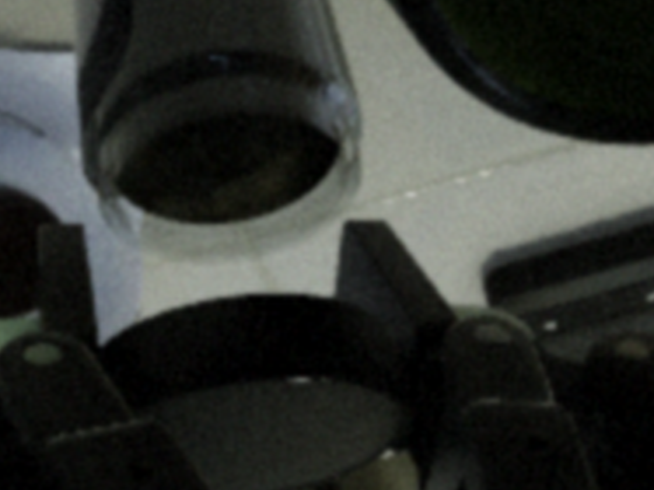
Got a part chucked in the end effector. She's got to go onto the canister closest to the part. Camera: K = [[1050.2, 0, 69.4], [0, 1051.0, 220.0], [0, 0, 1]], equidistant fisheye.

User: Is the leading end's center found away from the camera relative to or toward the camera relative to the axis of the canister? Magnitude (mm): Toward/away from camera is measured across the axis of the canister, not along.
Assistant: away, 8 mm
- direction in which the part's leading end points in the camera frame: [-0.03, -0.83, 0.56]
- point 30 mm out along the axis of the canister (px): (253, 337)
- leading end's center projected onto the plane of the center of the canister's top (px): (214, 196)
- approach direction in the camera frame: [-0.04, -0.82, 0.58]
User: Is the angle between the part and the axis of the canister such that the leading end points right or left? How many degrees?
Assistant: 0°
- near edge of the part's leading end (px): (227, 294)
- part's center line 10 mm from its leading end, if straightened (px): (247, 436)
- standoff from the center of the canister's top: 31 mm
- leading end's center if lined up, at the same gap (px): (254, 343)
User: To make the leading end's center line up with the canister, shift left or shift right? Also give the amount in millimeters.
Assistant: right, 3 mm
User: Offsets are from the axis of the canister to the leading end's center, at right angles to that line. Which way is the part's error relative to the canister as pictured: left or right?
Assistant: Left
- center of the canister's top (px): (226, 163)
